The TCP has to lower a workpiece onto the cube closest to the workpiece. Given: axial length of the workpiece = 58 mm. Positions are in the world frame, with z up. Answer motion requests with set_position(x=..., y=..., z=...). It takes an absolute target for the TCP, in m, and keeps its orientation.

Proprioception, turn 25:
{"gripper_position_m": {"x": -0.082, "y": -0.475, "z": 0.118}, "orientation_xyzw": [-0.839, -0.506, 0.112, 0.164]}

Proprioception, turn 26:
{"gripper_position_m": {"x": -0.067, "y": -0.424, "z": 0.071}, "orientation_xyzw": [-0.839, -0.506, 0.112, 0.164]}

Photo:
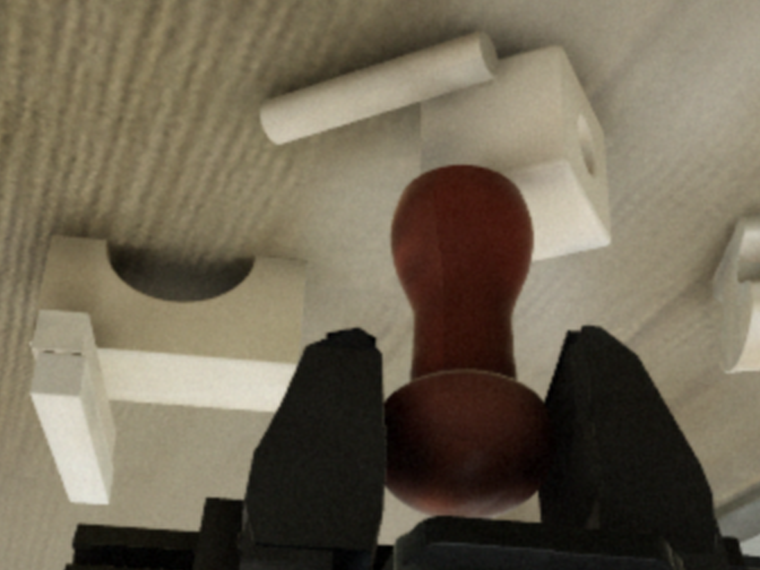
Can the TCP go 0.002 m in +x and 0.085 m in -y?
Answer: set_position(x=-0.065, y=-0.509, z=0.071)
